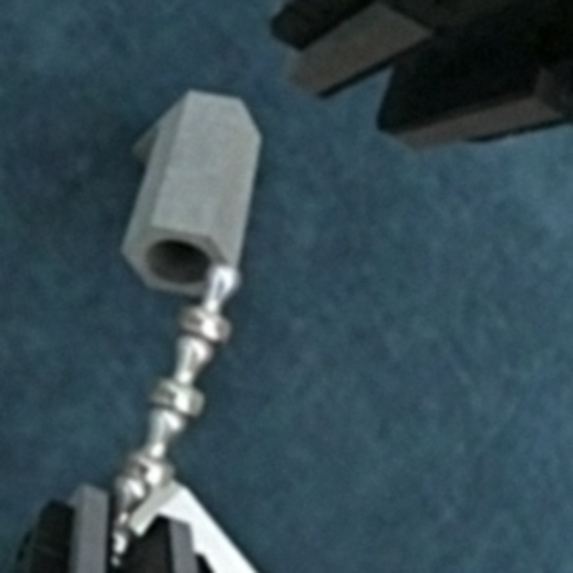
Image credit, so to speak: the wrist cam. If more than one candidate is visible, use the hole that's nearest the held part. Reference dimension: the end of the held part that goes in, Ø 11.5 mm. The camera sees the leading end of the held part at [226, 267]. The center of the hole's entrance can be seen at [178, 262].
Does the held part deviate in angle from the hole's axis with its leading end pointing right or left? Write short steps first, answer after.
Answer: Leading end at [226, 267]
50 mm back along its center line: [138, 487]
If it were straight, that would be at [181, 480]
The difference has a component of 38.6 px left
At about 5.2 px/mm, that's 38.6 / 5.2 = 7.4 mm
Its tail end leans asin(7.4 / 50) = 9° that way, so its leading end points right
Final answer: right
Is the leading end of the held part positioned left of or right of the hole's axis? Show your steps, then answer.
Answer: Leading end at [226, 267], hole at [178, 262]
Gap along the axis ≈ 2.4 mm
Pushed straight in, it lands at [228, 258]
Its miss has a component of 47.8 px right
Scale that way ≈ 4.58 px/mm
Offset = 47.8 / 4.58 = 10.4 mm
Final answer: right
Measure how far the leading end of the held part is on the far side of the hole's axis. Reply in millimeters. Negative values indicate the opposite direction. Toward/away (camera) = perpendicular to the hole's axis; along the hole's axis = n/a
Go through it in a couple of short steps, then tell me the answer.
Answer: Leading end at [226, 267], hole at [178, 262]
Gap along the axis ≈ 2.4 mm
Pushed straight in, it lands at [228, 258]
Its miss has a component of 14.8 px towards the camera
Scale that way ≈ 2.86 px/mm
Offset = 14.8 / 2.86 = 5.2 mm
Final answer: -5.2
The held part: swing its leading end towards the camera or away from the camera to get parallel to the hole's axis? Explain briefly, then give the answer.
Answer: If it were straight, the held part would be seen about 52° from end-on
It's seen about 77° from end-on
Its tail end leans 77 - 52 = 25° away from the camera, so its leading end points towards the camera
Final answer: away
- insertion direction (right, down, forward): [0.22, -0.72, 0.66]
